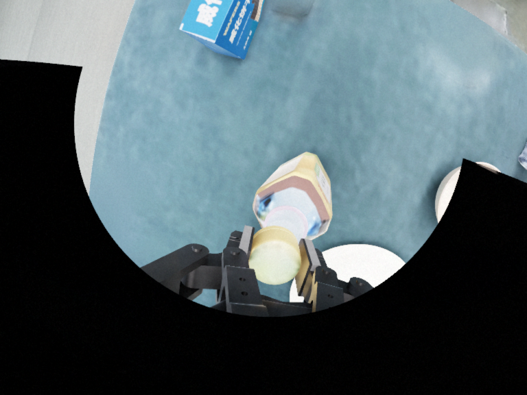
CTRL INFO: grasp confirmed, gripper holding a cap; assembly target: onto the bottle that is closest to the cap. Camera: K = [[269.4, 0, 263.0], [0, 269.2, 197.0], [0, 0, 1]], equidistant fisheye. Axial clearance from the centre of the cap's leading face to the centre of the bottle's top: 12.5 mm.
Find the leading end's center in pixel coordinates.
[274, 247]
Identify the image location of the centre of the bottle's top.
[281, 237]
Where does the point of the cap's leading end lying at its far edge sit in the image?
[266, 267]
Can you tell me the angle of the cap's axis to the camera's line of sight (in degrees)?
27 degrees
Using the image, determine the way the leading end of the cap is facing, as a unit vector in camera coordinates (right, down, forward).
[0.02, -0.29, 0.96]
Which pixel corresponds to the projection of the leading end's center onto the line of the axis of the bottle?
[278, 245]
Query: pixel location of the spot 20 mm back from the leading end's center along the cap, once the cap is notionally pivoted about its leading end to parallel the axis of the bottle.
[267, 262]
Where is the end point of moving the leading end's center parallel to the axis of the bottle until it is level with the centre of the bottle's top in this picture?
[277, 239]
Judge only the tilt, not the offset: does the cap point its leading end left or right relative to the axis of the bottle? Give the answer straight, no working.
left
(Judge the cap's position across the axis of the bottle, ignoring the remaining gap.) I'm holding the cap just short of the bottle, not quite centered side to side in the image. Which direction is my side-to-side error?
Leftward.
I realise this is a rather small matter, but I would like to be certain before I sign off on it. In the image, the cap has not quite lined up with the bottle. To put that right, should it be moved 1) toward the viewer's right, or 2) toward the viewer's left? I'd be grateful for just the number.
1
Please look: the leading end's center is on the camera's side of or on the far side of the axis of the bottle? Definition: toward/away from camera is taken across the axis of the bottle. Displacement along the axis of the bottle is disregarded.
far side
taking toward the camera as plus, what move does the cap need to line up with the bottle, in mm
+2.8 mm
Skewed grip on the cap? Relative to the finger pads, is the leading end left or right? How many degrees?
left, 1 degree
